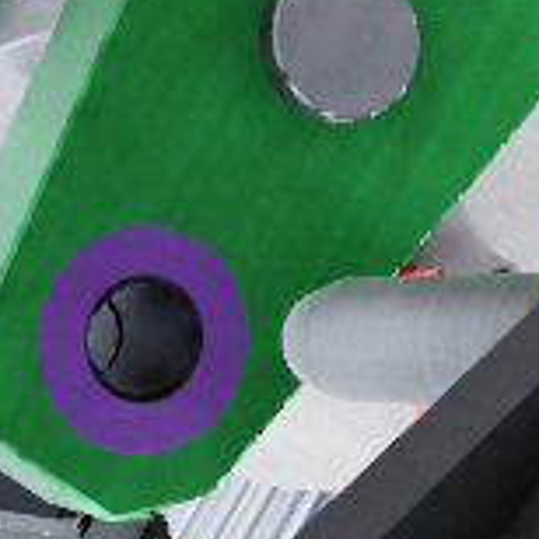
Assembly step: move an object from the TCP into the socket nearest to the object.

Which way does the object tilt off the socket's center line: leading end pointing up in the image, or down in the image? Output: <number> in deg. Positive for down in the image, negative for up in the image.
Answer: 0
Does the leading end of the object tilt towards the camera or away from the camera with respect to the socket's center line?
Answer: towards
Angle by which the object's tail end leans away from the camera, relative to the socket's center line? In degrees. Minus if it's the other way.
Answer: 8
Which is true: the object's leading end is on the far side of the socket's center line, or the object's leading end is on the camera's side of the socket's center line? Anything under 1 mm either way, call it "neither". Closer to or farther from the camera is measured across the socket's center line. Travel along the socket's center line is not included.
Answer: neither
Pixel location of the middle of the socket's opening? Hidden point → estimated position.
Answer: (144, 339)
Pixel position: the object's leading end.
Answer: (316, 339)
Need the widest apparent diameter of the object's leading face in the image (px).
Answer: 101
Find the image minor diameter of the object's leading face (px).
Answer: 81
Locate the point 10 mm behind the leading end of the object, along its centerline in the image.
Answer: (410, 340)
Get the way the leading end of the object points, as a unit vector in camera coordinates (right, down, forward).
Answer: [-0.60, 0.12, 0.79]
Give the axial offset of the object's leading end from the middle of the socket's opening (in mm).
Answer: 29.0
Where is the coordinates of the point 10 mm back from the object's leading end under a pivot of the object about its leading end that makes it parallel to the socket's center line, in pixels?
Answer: (391, 341)
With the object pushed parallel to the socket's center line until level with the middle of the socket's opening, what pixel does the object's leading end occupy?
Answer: (150, 335)
